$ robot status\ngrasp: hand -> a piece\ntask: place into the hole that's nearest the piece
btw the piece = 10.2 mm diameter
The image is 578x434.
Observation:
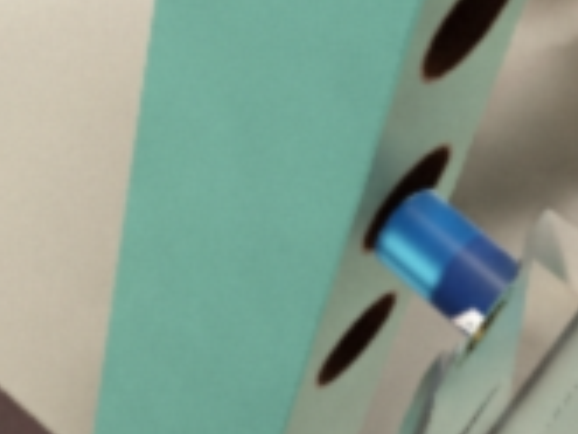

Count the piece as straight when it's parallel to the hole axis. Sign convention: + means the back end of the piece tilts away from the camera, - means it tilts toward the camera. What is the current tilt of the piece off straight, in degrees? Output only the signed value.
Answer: -5
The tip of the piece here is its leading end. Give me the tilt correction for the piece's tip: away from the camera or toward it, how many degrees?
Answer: Toward the camera, 5°
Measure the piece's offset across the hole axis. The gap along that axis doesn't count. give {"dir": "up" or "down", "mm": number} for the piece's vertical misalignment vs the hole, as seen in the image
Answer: {"dir": "down", "mm": 3}
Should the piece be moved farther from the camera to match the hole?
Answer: Yes
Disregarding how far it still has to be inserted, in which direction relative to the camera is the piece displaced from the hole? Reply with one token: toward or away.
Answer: toward
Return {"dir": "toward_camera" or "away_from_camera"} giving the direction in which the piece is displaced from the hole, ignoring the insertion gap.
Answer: {"dir": "toward_camera"}
